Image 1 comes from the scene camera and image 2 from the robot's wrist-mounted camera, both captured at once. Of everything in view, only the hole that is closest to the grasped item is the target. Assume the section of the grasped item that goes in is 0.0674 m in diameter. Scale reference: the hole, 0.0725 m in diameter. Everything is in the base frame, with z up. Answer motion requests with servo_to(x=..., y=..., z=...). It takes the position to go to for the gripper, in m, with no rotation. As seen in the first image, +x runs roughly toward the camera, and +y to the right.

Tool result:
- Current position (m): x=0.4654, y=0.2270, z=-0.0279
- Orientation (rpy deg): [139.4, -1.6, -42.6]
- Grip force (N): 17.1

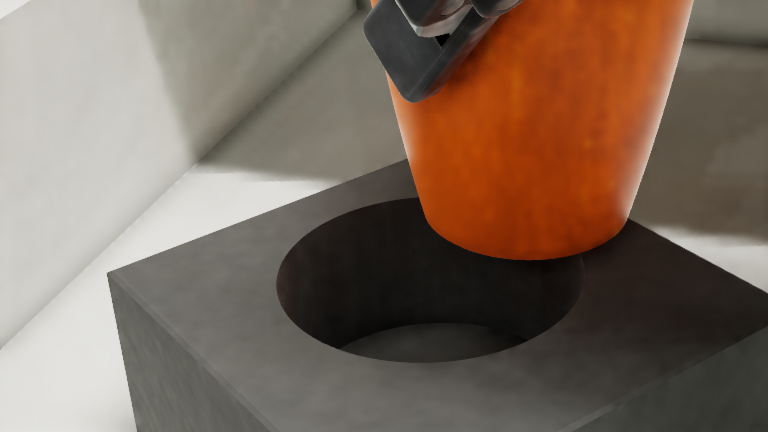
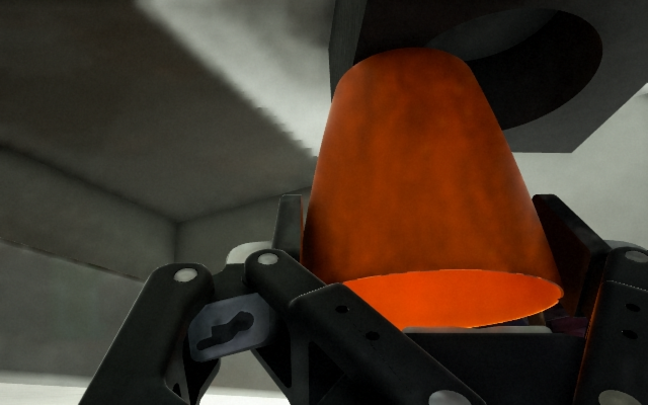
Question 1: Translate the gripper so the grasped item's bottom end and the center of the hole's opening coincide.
servo_to(x=0.4910, y=0.2057, z=-0.0304)
